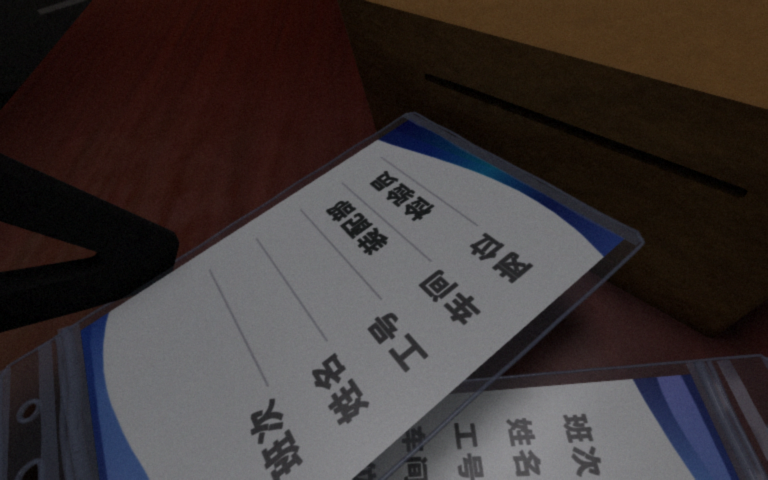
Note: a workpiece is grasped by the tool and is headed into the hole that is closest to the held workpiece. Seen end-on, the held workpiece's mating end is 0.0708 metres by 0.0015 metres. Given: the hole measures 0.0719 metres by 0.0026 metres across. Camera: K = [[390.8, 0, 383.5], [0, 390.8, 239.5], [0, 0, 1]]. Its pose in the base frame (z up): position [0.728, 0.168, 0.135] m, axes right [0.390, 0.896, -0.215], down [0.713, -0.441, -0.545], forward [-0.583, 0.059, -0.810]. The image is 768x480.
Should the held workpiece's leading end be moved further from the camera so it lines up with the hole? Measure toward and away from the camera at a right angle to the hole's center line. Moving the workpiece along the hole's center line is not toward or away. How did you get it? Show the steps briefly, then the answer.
Leading end at (502, 159), hole at (549, 121)
Gap along the axis ≈ 7.3 mm
Pushed straight in, it lands at (521, 140)
Its miss has a component of 32.6 px further from the camera
Scale that way ≈ 3.16 px/mm
Offset = 32.6 / 3.16 = 10.3 mm
=> no

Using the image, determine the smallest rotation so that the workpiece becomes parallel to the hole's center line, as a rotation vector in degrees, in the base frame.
[3, 1, 8]

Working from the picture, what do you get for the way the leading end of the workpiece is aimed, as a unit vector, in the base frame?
[-0.24, 0.97, -0.05]

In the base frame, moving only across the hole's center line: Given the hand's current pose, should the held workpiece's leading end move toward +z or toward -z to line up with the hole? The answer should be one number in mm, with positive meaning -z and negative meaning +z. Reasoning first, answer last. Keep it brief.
Move to the right ≈ 1.7 mm, along [0.82, 0.33, -0.47]
Move further from the camera ≈ -10.3 mm, along [-0.43, -0.17, -0.89]
z: 1.7 × -0.47 + -10.3 × -0.89 = 8.4 mm
=> -8.4

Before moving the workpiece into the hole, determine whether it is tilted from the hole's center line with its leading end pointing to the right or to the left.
right

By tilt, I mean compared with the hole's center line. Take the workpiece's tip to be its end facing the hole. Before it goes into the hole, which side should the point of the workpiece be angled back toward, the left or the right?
It should be angled back toward the left.

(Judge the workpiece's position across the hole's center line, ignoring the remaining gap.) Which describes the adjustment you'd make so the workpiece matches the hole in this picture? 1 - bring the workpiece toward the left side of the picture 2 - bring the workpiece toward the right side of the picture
2

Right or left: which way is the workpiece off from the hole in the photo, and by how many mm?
Left, 1.7 mm

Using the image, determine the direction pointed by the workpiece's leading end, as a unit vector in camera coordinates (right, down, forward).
[0.79, -0.57, 0.24]
